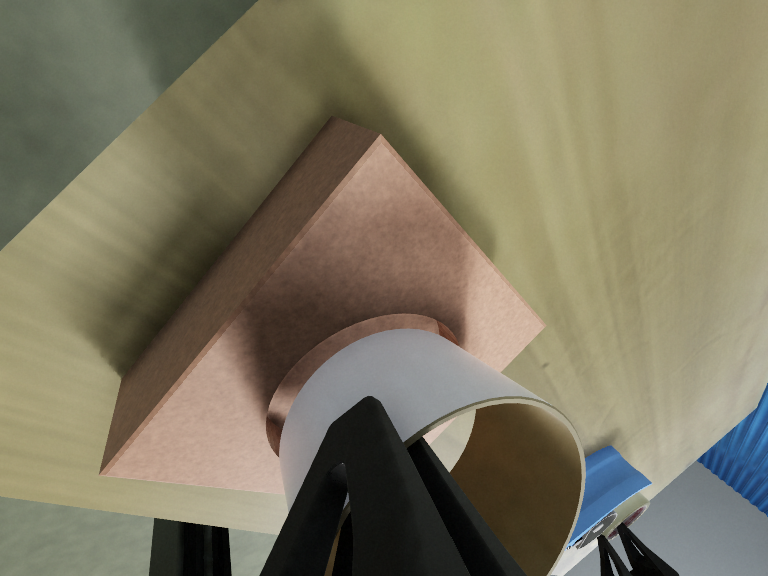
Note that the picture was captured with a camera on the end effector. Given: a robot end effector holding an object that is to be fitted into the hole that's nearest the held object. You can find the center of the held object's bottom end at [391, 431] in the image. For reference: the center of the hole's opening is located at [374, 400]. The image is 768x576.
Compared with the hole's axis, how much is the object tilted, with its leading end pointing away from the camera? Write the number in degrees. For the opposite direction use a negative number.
+17

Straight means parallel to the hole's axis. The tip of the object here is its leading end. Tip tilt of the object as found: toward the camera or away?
As found, the tip is tilted 17° away from the camera.

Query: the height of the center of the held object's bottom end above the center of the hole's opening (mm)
12.7 mm

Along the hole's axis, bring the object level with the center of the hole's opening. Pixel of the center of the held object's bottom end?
[377, 405]

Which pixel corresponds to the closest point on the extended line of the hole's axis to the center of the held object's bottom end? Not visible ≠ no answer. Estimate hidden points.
[387, 426]

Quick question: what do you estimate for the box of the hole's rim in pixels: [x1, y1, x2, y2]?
[266, 313, 461, 472]

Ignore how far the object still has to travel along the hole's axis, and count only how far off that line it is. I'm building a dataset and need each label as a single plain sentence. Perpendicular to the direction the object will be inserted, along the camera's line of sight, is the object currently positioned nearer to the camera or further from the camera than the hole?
It is positioned further from the camera.

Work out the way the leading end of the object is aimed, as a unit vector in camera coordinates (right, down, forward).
[-0.39, -0.22, 0.89]
